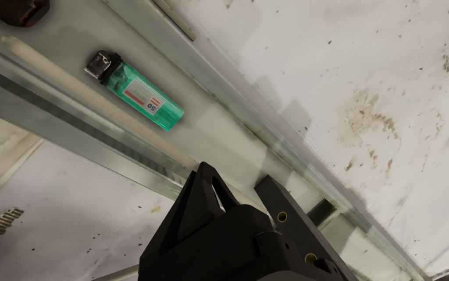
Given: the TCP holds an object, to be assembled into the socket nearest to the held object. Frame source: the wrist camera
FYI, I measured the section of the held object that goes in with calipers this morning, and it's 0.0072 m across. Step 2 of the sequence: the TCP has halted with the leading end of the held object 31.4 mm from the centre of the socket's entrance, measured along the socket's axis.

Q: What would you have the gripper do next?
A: Shift the object 6.0 mm toward the top of the picture and 3.5 mm to the far side. Then guide it straight in.
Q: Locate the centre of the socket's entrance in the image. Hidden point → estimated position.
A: x=282, y=216
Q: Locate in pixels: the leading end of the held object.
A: x=264, y=212
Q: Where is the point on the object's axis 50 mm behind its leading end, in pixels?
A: x=231, y=190
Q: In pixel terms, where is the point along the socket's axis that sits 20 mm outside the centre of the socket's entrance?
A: x=271, y=210
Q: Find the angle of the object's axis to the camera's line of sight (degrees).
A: 41°
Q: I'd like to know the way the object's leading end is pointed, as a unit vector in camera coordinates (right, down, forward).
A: [0.67, 0.55, 0.50]
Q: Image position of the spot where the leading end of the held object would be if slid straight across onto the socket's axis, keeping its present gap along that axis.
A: x=265, y=205
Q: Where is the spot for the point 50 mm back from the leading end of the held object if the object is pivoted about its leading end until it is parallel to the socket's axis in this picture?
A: x=231, y=191
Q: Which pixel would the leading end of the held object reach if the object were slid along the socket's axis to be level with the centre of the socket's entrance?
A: x=281, y=223
